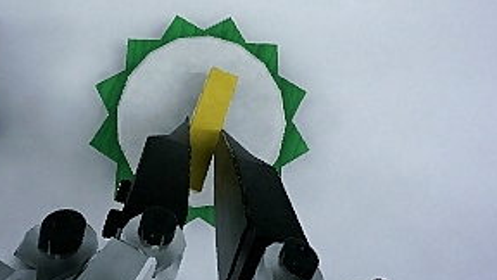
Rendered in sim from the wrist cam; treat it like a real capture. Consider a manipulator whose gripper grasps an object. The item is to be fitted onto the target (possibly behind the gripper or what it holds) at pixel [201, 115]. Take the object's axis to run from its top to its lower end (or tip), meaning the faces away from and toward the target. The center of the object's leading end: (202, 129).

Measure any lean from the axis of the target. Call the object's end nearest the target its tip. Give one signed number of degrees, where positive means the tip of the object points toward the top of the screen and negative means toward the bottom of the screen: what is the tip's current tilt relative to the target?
-11

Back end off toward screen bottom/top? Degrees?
Toward screen top, 11°

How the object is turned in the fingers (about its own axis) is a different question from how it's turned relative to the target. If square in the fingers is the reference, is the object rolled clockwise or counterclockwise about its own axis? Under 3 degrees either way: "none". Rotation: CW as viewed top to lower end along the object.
clockwise
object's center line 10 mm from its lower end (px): (207, 123)
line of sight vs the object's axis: 16 degrees
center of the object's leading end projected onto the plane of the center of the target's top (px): (200, 130)
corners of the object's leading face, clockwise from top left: (207, 75), (232, 85), (196, 194), (166, 182)

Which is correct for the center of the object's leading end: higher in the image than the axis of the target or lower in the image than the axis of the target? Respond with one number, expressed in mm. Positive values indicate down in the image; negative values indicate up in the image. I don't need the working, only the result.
6.6
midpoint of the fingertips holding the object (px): (201, 125)

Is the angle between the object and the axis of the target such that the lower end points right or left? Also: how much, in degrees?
left, 9 degrees
